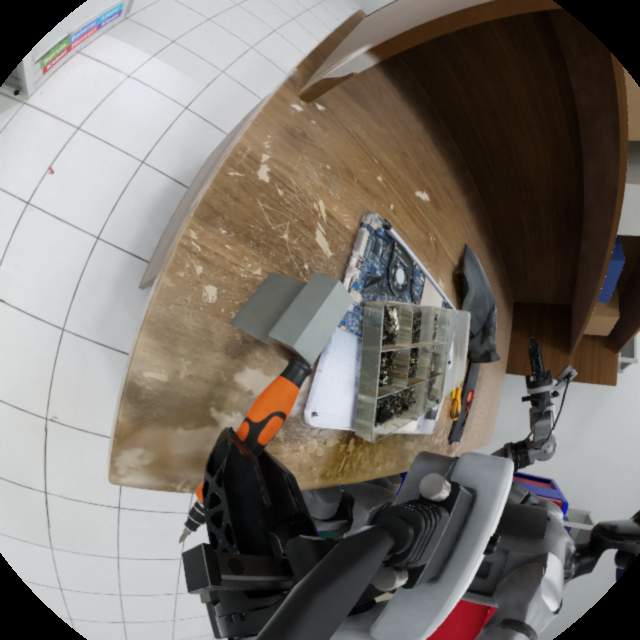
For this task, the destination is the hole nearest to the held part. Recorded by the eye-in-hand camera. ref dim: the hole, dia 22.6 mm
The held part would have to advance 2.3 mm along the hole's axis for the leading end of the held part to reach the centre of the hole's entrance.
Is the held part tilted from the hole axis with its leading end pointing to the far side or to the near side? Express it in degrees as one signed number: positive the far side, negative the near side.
-1
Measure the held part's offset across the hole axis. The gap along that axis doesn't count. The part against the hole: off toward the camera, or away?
toward the camera
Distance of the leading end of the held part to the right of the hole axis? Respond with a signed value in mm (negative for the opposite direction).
11
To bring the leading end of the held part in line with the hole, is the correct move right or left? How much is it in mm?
11 mm left
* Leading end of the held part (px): (302, 363)
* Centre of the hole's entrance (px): (287, 353)
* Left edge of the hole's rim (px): (272, 343)
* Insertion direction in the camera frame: [0.51, -0.75, 0.42]
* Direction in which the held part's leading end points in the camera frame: [0.52, -0.75, 0.40]
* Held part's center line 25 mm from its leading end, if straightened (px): (278, 398)
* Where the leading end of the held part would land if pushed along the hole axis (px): (304, 359)
